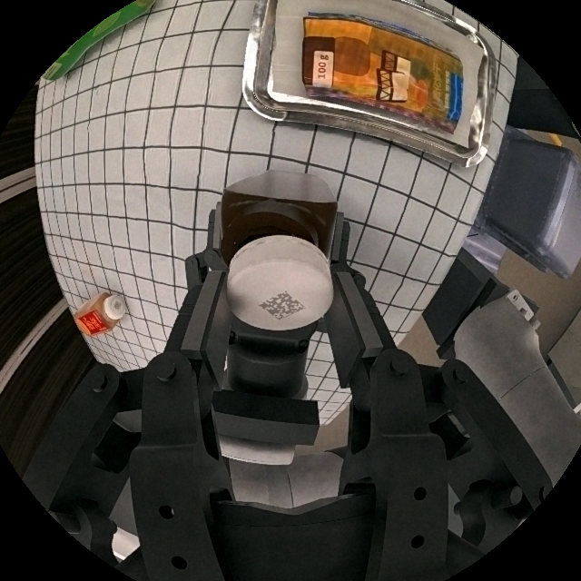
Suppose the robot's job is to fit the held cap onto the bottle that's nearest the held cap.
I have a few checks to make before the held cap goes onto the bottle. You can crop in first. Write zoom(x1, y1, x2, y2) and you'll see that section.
zoom(190, 130, 410, 350)
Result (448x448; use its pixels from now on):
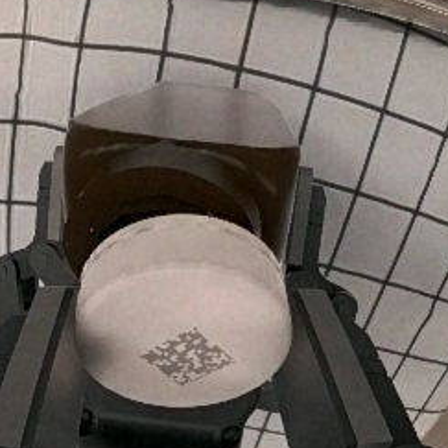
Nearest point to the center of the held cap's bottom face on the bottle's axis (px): (151, 297)

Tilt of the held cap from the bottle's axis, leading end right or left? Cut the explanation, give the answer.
Left

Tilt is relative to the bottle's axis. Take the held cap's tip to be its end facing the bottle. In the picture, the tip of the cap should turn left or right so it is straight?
right
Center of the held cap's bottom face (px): (182, 298)
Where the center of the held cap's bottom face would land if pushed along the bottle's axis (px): (185, 279)
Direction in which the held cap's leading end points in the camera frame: [-0.05, -0.75, 0.66]

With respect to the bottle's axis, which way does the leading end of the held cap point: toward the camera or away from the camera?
Toward

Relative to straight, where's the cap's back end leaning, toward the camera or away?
It's leaning away from the camera.

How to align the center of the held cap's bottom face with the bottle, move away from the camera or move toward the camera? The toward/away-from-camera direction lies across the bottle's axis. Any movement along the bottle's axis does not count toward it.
Away

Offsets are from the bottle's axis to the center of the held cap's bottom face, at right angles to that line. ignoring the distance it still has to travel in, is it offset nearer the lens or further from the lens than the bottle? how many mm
nearer the lens, 2 mm

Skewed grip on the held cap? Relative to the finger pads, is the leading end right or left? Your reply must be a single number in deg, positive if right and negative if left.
0
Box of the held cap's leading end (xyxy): [80, 213, 284, 360]
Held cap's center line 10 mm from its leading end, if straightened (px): (176, 329)
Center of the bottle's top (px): (156, 279)
